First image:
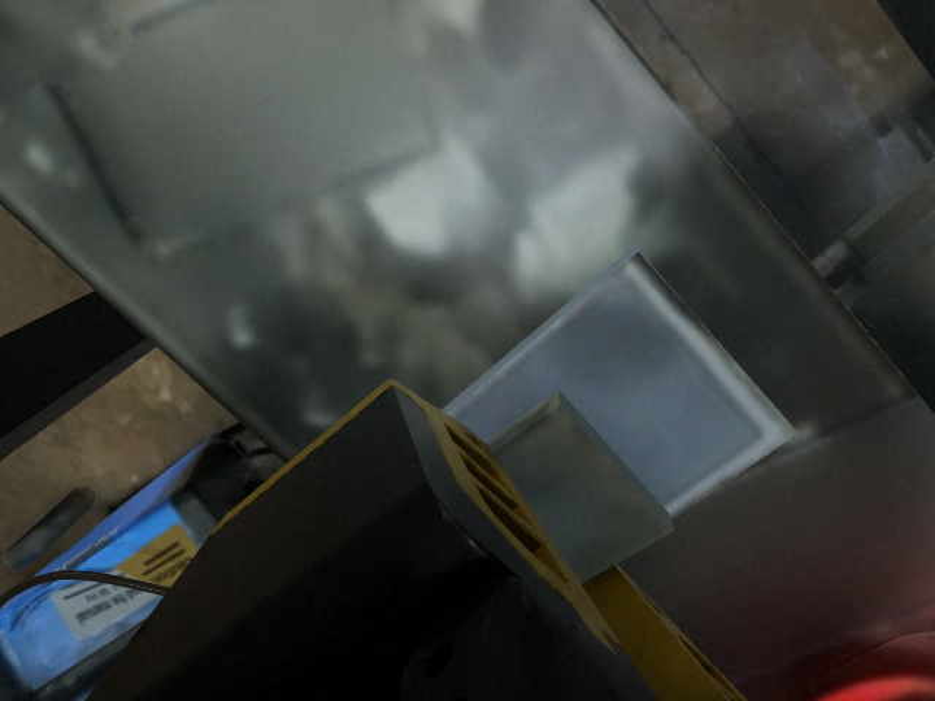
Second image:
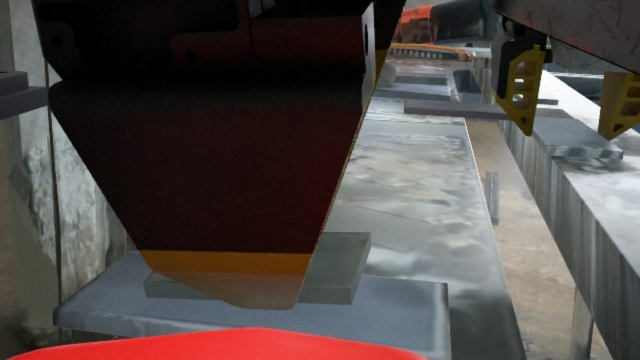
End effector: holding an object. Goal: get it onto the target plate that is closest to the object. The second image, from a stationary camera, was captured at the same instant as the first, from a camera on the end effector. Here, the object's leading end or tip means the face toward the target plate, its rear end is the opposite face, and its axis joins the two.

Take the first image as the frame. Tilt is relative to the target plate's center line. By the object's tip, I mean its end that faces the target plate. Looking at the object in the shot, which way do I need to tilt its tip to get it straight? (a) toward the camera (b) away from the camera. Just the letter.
b
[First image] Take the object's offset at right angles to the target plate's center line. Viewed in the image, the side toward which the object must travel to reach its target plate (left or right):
Right
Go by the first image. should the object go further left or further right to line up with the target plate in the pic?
further right
